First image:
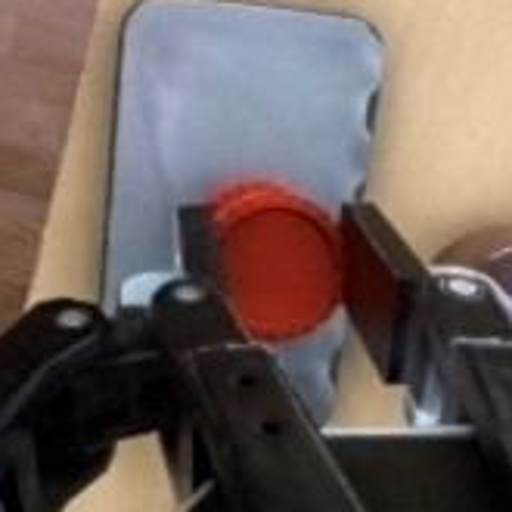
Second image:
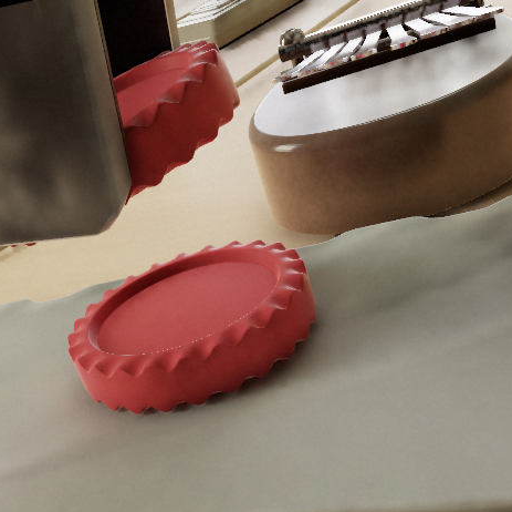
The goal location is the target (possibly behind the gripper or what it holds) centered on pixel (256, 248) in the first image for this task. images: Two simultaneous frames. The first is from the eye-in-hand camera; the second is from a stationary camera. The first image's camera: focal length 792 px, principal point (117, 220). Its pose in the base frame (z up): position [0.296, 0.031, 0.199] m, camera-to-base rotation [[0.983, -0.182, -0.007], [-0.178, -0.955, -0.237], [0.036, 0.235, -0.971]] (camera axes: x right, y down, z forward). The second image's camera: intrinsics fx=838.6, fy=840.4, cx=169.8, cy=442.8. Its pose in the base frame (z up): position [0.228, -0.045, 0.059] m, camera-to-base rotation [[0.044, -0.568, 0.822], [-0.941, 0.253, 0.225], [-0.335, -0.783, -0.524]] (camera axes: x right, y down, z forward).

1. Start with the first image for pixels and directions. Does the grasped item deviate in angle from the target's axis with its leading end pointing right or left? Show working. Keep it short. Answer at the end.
Leading end at (269, 264)
10 mm back along its center line: (278, 271)
If it were straight, that would be at (280, 278)
The difference has a component of 2.6 px left
At about 4.82 px/mm, that's 2.6 / 4.82 = 0.5 mm
Its rear end leans asin(0.5 / 10) = 3° that way, so its leading end points right
So: Right
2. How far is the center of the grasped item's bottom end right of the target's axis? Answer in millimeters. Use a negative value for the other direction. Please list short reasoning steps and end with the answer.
Leading end at (269, 264), target at (256, 248)
Gap along the axis ≈ 18.2 mm
Pushed straight on, it lands at (252, 242)
Its miss has a component of 3.9 px left
Scale that way ≈ 4.13 px/mm
Offset = 3.9 / 4.13 = 0.9 mm
So: -0.9
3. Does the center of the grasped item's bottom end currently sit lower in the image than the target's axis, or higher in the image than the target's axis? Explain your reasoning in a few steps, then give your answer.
Leading end at (269, 264), target at (256, 248)
Gap along the axis ≈ 18.2 mm
Pushed straight on, it lands at (252, 242)
Its miss has a component of 5.8 px up in the image
Scale that way ≈ 4.01 px/mm
Offset = 5.8 / 4.01 = 1.4 mm
So: Higher
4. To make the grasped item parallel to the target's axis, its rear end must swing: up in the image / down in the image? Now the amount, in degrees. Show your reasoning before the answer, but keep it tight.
Leading end at (269, 264)
10 mm back along its center line: (278, 271)
If it were straight, that would be at (280, 278)
The difference has a component of 6.7 px up in the image
At about 4.65 px/mm, that's 6.7 / 4.65 = 1.4 mm
Its rear end leans asin(1.4 / 10) = 8° that way, so its leading end points down in the image
So: Down, 8°
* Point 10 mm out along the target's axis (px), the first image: (265, 259)
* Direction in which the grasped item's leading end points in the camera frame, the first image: [0.02, -0.09, 1.00]
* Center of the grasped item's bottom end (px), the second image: (116, 167)
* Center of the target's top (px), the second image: (181, 298)
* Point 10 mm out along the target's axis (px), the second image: (154, 226)
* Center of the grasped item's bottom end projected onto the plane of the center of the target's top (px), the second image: (169, 304)
